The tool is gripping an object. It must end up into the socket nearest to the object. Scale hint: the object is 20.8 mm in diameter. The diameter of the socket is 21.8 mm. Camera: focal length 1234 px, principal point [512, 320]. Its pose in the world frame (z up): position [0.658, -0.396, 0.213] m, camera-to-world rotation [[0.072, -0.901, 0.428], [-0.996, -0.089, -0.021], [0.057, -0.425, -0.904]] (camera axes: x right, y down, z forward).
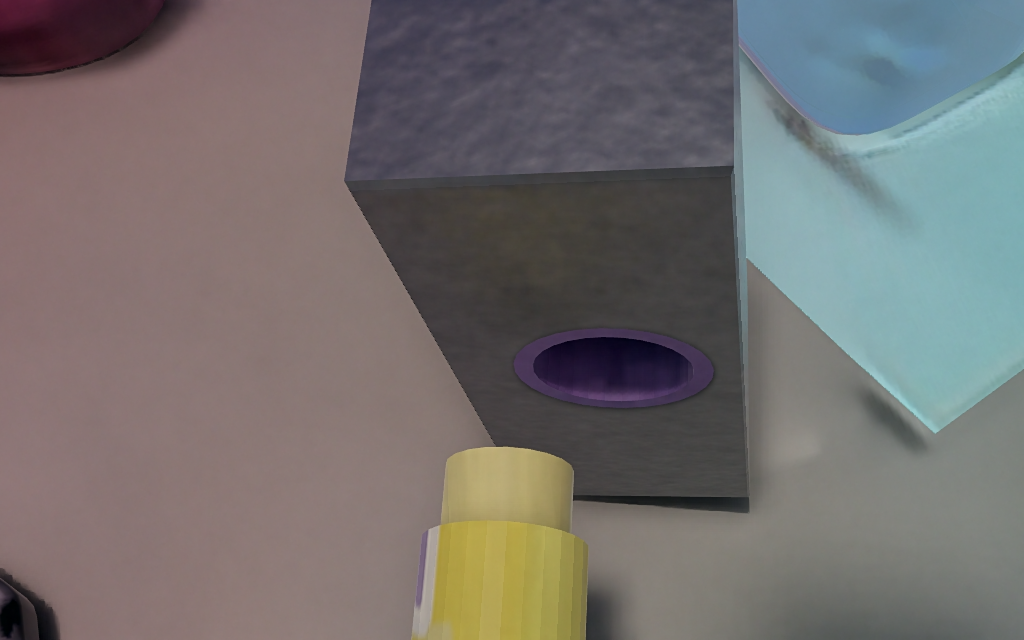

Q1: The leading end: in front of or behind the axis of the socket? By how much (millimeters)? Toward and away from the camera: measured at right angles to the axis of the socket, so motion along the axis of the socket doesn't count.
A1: in front, 4.4 mm
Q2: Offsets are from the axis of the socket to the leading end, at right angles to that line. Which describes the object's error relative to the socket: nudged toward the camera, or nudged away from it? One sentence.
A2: It's nudged toward the camera.
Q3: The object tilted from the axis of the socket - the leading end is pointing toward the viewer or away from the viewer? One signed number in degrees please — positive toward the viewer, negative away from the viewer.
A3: 0
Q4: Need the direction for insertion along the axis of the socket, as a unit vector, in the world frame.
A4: [1.00, 0.00, 0.00]
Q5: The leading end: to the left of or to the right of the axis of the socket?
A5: left
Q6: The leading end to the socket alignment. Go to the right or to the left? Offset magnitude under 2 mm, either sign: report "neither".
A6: right
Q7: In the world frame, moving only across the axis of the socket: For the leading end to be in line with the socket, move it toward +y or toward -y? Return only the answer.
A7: -y
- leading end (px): [509, 468]
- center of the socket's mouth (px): [612, 370]
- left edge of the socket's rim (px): [532, 366]
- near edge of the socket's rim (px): [617, 337]
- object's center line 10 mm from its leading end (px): [504, 545]
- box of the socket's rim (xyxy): [533, 337, 694, 401]
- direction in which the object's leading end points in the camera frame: [0.06, -0.90, 0.43]
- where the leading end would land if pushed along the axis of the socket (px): [518, 352]
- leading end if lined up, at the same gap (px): [608, 485]
